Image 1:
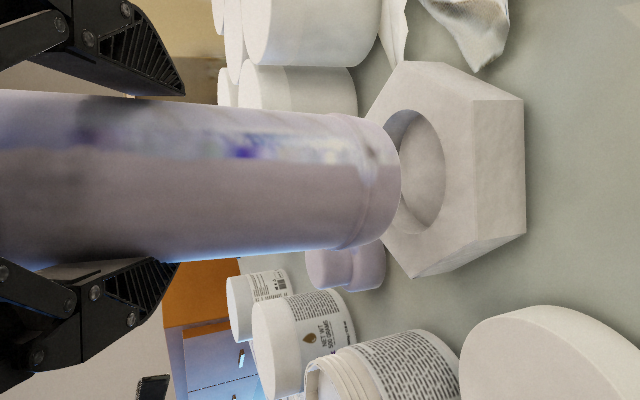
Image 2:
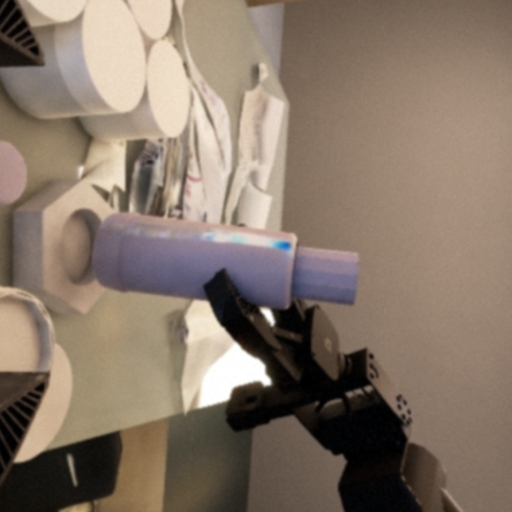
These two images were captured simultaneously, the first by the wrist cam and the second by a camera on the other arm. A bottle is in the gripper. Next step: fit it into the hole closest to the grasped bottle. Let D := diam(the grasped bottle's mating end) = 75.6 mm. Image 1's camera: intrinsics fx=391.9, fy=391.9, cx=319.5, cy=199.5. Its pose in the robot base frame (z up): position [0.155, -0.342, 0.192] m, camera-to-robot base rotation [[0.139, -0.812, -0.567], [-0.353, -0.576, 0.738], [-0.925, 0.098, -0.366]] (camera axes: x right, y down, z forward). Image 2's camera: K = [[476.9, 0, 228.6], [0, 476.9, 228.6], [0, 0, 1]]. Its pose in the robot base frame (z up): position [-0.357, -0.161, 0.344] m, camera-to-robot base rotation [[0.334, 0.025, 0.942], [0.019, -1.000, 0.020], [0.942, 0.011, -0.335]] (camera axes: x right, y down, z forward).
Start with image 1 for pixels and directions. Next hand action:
Swing the bottle's rear end 4 deg toward the bottom of the picture and 9 deg further from the camera, pivoting on its leading end. Move the bottle 3.5 mm toward the top of the picture. Then push it straight in.
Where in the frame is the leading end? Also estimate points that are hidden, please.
(363, 182)
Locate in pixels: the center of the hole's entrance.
(404, 172)
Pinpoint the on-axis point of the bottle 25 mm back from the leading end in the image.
(327, 182)
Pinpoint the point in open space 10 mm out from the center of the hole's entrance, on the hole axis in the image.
(390, 173)
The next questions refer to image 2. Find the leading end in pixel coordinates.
(108, 249)
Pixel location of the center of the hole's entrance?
(84, 247)
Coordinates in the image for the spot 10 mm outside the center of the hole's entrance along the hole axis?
(93, 247)
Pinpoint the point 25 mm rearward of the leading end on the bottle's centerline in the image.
(132, 252)
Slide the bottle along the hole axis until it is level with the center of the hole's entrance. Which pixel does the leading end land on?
(82, 249)
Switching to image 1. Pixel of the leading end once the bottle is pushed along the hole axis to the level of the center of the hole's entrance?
(405, 178)
